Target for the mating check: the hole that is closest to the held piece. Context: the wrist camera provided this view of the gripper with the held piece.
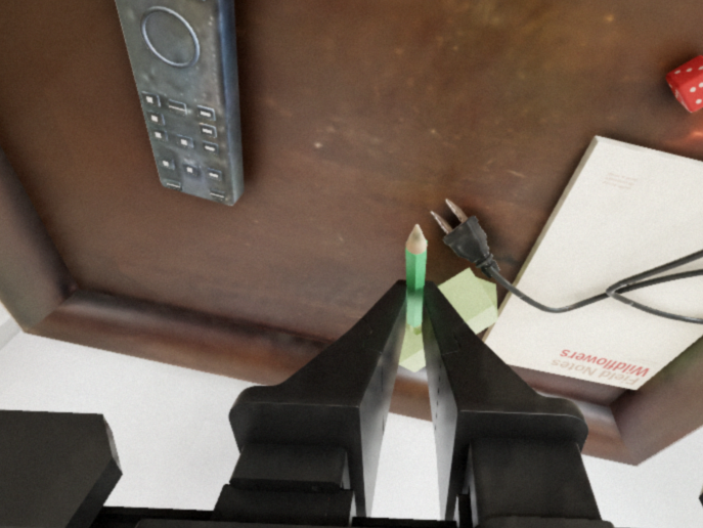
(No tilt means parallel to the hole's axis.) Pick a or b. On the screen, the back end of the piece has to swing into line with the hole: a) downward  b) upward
a
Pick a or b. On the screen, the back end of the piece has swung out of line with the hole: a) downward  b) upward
b
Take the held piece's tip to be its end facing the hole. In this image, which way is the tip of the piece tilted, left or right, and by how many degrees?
Left, 14.4 degrees
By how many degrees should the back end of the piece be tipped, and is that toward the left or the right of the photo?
14.4°, toward the left.
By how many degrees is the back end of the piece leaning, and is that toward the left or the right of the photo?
14.4°, toward the right.
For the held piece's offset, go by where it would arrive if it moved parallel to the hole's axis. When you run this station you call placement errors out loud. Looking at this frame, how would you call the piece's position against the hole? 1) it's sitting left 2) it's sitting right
2
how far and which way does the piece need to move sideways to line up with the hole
2 mm left
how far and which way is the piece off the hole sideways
2 mm right
